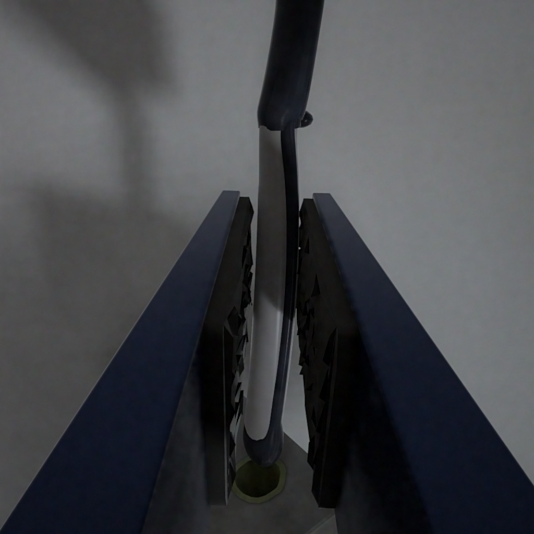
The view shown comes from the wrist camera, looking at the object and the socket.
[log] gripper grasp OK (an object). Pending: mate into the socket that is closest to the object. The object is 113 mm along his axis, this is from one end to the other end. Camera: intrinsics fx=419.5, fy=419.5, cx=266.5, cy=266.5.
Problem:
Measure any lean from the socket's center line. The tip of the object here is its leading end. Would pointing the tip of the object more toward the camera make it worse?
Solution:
No
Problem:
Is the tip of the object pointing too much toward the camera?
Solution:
No
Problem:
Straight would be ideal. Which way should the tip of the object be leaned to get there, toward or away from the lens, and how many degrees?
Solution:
Toward the lens, 7°
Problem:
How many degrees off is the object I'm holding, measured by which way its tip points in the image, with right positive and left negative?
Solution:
-11°
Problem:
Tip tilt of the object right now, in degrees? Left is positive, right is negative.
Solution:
+11°
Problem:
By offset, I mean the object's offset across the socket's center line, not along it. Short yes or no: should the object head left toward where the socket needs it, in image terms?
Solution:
Yes
